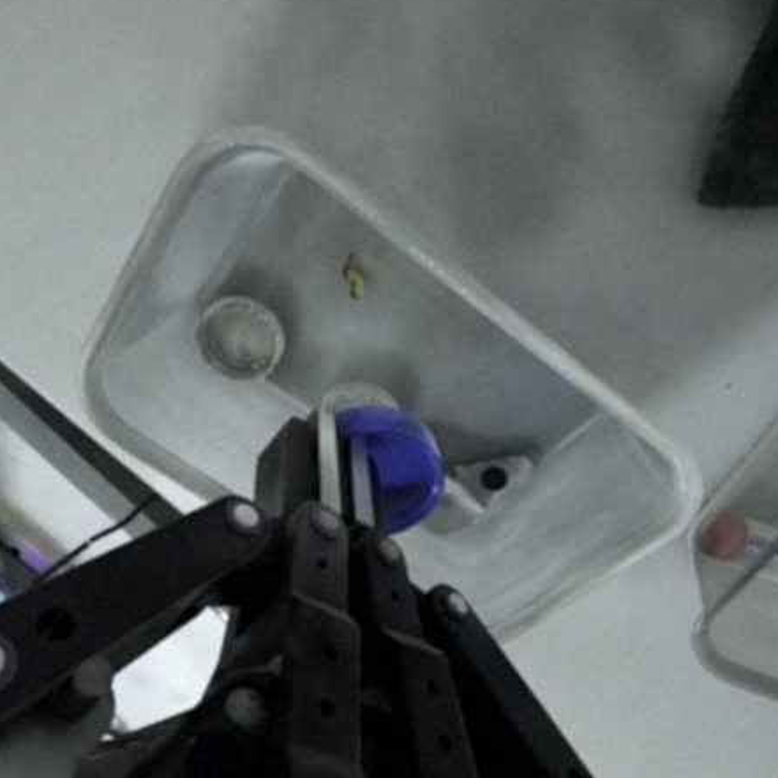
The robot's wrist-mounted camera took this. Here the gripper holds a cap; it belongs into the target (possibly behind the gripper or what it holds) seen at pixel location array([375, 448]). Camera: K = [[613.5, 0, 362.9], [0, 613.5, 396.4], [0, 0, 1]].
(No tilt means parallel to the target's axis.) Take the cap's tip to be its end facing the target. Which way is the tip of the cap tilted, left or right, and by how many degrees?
Left, 13.8 degrees
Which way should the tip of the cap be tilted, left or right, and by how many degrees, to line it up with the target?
Right, 13.8 degrees
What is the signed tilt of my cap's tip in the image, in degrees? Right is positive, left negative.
-13.8°
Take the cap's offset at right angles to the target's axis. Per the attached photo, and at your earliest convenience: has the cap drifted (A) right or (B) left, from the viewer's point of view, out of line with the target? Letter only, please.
B
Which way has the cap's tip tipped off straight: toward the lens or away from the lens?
Toward the lens, by 1.9°.
